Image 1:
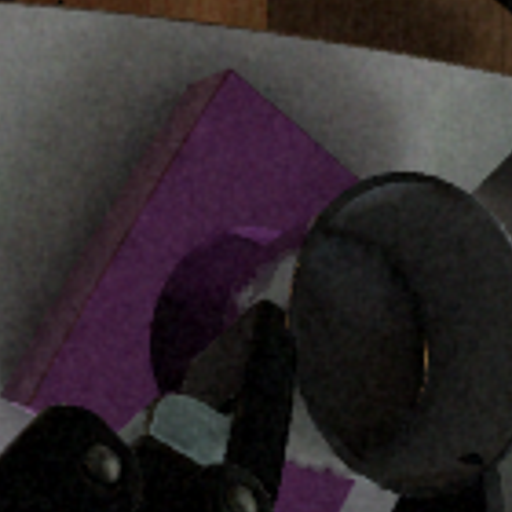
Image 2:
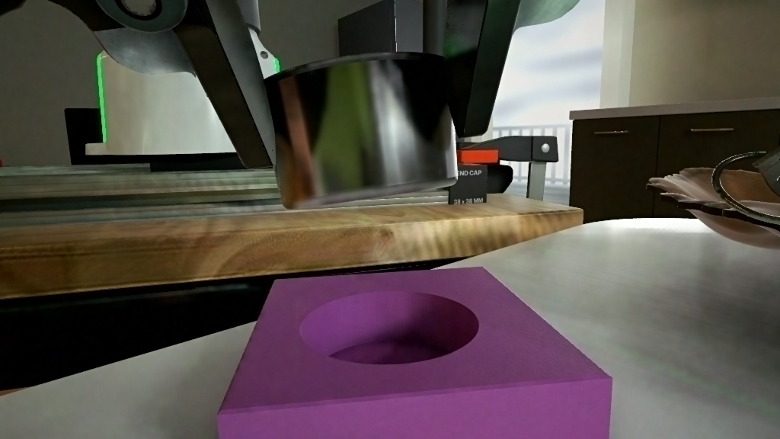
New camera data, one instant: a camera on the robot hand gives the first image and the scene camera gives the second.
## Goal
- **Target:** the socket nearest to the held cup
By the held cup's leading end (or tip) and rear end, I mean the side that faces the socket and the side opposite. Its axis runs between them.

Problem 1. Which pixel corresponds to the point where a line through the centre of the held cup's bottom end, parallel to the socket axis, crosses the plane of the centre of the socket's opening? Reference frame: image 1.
x=236, y=338
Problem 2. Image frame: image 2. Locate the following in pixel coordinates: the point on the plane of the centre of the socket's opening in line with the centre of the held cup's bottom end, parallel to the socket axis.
x=376, y=324
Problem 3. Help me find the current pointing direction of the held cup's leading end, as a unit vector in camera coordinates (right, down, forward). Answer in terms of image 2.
[0.14, 0.99, 0.07]
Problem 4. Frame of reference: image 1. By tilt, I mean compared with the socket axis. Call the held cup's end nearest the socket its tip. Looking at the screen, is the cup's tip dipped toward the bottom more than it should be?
Yes
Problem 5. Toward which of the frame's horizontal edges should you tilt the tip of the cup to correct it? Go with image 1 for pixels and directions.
Toward the top edge
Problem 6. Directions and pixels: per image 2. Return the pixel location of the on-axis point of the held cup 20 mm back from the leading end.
x=360, y=125
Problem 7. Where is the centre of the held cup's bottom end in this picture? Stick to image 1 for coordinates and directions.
x=329, y=348
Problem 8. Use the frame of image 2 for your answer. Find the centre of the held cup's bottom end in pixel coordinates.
x=371, y=197
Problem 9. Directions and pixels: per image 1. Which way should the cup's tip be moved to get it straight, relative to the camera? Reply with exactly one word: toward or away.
toward
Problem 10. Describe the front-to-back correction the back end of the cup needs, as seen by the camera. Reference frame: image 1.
Leaning away from the camera
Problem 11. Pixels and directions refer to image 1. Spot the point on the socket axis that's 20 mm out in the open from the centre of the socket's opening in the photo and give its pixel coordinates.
x=300, y=345
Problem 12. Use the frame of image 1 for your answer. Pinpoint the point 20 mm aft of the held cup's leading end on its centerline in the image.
x=391, y=338
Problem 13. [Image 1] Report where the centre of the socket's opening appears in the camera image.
x=253, y=340
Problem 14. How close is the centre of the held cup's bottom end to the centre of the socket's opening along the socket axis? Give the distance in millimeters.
37 mm
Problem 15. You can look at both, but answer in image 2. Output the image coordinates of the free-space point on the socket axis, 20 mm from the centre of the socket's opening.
x=387, y=255
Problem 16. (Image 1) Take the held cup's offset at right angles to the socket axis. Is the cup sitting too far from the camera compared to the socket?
No
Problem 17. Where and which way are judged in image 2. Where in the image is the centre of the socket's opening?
x=389, y=320
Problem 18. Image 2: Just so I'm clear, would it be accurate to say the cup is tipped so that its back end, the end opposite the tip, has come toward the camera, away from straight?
No
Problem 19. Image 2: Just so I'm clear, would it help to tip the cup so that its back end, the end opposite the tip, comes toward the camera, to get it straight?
Yes
